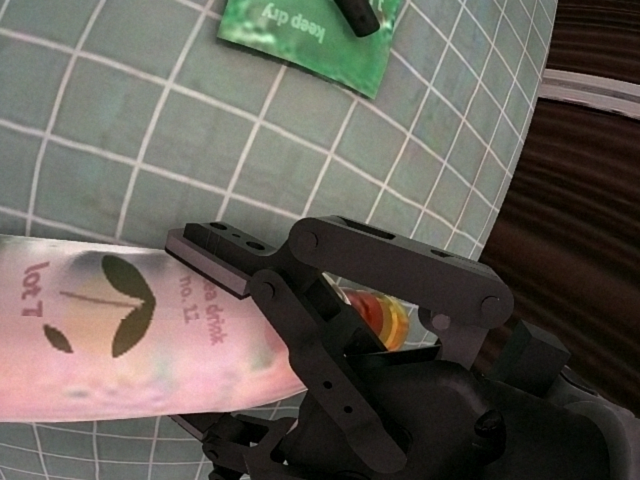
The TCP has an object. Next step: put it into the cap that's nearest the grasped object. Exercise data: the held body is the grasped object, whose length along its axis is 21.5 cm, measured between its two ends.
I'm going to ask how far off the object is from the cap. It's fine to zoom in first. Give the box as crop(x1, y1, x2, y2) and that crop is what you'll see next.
crop(150, 130, 490, 470)
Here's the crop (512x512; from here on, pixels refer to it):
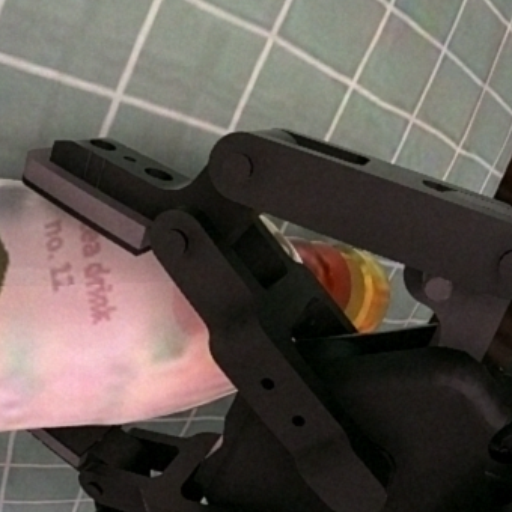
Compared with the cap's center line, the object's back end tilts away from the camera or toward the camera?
toward
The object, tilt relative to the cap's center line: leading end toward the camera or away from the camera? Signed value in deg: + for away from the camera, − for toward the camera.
5
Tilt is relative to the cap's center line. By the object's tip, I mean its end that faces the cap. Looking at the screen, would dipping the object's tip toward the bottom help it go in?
Yes
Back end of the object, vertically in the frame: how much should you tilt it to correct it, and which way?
12°, up
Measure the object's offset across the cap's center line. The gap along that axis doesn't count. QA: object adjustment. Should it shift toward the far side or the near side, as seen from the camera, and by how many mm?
Far side, 3 mm
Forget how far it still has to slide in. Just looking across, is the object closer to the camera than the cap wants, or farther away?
closer
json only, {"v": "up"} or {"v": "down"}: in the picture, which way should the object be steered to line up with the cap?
{"v": "down"}
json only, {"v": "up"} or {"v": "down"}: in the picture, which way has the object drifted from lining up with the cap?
{"v": "up"}
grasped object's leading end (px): (316, 284)
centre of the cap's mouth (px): (330, 293)
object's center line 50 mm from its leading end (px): (220, 295)
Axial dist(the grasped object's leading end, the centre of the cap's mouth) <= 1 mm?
no
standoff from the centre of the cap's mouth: 13 mm
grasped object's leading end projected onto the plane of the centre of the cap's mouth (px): (337, 288)
